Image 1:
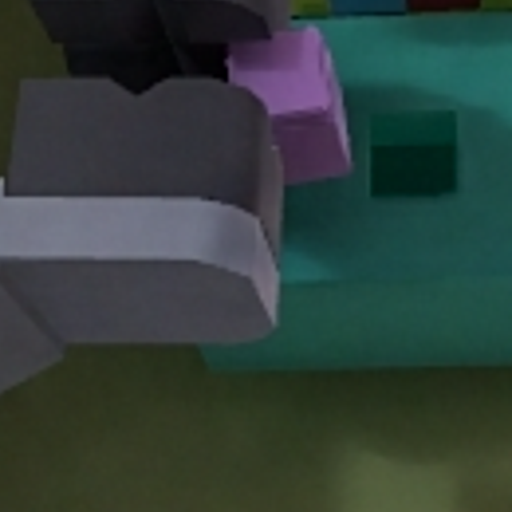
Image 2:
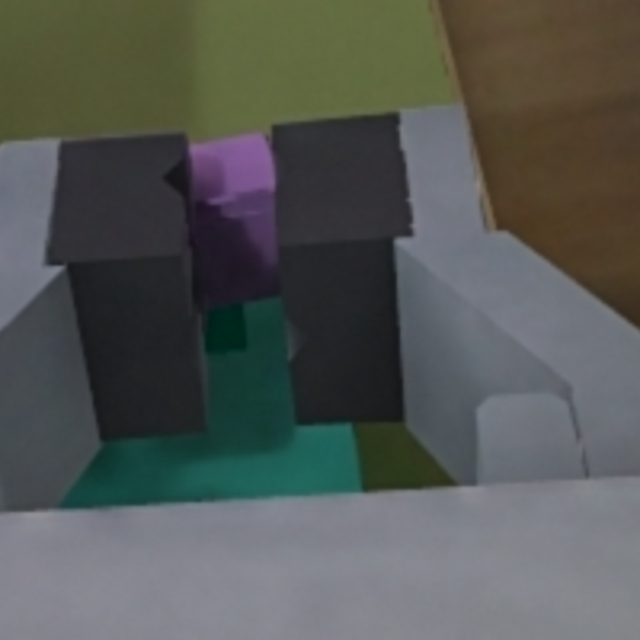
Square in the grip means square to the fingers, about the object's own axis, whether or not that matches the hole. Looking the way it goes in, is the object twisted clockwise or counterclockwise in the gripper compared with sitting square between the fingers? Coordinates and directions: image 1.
It's twisted counterclockwise in the gripper.

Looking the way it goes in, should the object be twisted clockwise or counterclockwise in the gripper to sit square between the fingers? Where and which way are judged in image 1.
It should be twisted clockwise in the gripper.

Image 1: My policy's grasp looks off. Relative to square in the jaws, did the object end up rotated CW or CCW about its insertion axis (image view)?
CCW

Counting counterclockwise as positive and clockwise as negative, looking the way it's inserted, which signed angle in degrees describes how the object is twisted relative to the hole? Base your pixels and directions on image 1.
7.0°

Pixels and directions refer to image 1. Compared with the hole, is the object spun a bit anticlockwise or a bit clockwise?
anticlockwise

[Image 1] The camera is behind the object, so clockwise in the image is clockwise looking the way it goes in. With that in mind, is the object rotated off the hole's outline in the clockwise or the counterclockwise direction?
It's rotated off in the counterclockwise direction.

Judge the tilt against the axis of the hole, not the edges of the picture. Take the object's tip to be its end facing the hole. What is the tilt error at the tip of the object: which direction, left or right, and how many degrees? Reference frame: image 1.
Right, 4.4°

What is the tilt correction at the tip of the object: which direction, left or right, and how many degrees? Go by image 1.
Left, 4.4°

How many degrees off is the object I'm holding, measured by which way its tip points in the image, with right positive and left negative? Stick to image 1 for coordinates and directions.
4.4°

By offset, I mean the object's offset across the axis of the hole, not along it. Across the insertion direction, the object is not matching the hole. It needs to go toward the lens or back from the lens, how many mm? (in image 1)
Back from the lens, 3.6 mm.

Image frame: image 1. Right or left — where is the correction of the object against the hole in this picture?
Right
